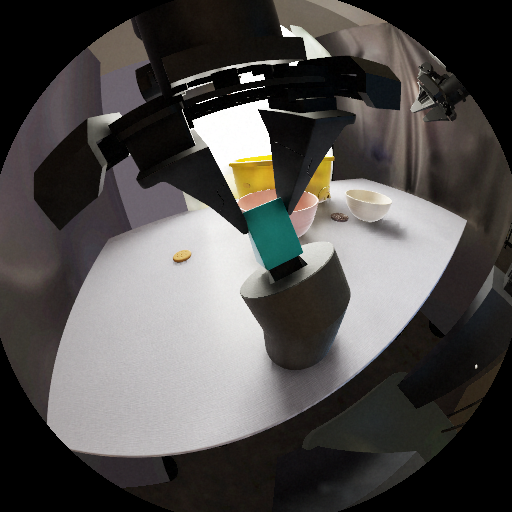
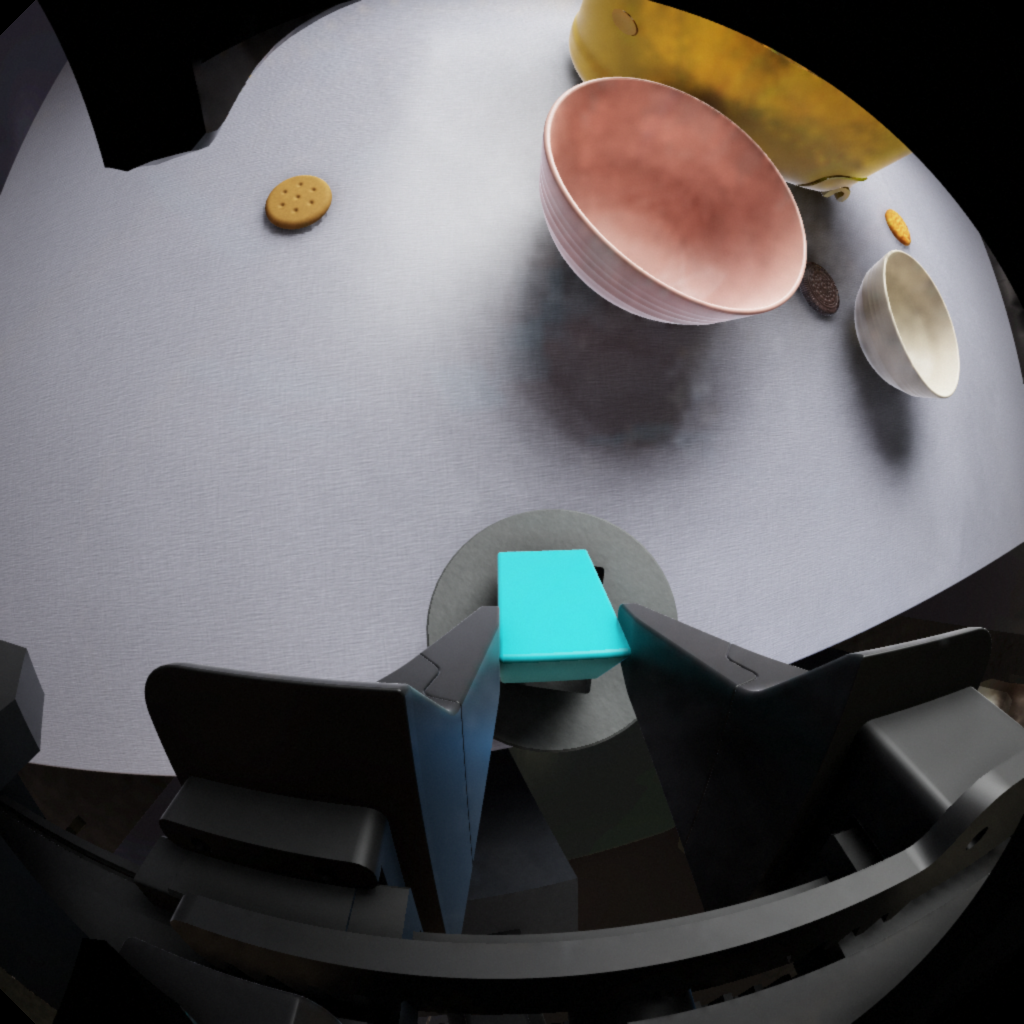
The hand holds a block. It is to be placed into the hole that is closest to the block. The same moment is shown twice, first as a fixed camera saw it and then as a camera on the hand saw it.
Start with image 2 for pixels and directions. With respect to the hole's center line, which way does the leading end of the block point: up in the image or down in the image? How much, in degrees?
1° down

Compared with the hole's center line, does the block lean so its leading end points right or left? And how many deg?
5° left

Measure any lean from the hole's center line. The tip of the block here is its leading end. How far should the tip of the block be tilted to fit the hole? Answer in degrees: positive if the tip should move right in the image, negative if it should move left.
+5°

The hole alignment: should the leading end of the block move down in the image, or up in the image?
Down

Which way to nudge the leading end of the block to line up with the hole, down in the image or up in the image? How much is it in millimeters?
1 mm down

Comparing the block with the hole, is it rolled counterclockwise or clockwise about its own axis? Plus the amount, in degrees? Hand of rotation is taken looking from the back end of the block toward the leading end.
12° counterclockwise

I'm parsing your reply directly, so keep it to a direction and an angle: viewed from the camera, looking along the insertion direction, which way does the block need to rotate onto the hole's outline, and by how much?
clockwise 12°

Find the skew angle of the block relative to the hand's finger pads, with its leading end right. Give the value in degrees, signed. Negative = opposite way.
1
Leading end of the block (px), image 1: (277, 258)
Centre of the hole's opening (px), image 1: (284, 266)
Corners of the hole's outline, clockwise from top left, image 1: (267, 267), (295, 252), (308, 264), (270, 284)
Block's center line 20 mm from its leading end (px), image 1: (267, 234)
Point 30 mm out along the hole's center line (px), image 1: (267, 232)
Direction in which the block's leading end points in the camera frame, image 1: [0.40, 0.90, 0.17]
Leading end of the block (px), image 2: (546, 614)
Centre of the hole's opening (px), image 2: (552, 623)
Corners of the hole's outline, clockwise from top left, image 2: (518, 556), (604, 567), (589, 694), (495, 680)
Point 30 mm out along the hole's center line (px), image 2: (552, 595)
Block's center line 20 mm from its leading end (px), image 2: (552, 594)
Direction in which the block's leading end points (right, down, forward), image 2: [-0.01, 0.46, 0.89]
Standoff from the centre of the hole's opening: 8 mm
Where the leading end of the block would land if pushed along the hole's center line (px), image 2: (546, 621)
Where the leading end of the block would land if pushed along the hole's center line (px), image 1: (282, 267)

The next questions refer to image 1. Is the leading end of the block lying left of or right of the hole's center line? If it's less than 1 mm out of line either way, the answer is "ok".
Left

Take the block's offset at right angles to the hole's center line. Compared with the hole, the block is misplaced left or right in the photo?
Left
